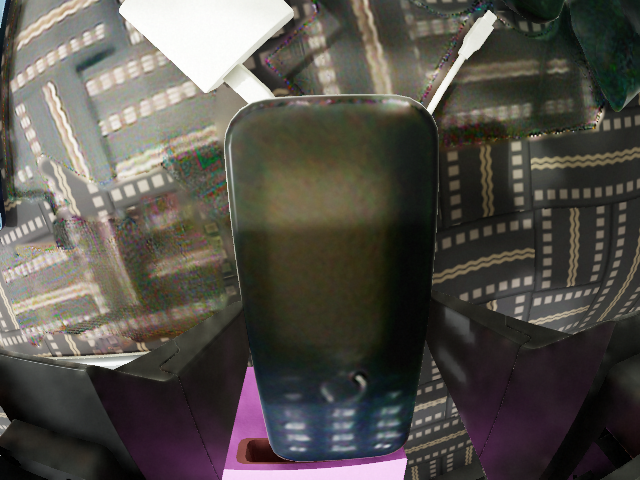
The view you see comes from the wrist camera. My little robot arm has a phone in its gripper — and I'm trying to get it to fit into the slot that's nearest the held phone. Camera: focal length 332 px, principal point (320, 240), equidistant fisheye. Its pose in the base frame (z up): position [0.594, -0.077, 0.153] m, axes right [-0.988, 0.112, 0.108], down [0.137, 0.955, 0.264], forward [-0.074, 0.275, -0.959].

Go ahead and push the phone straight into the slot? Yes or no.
No. Swing the phone's rear end 2° farther from the camera, pivoting on its leading end. Shift the phone 12.4 mm left and 3.1 mm farther from the camera. Then push it straight in.

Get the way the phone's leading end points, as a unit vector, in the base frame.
[0.07, 1.00, -0.04]

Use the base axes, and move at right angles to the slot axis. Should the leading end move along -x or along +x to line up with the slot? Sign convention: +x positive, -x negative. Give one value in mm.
12.2

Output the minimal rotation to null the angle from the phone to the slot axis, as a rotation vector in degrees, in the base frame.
[2, 0, 1]

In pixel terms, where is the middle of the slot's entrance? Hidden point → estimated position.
(310, 449)

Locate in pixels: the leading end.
(339, 451)

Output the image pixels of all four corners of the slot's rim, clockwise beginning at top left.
(247, 439), (373, 431), (378, 454), (244, 462)

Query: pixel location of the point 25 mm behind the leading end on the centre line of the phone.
(339, 415)

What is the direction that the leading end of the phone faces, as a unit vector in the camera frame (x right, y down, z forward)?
[0.04, 0.95, 0.31]

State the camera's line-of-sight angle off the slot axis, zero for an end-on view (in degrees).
38

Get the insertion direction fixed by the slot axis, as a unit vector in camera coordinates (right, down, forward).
[0.06, 0.96, 0.27]

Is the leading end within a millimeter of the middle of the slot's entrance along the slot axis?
Yes

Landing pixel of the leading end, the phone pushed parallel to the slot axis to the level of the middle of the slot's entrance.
(339, 452)
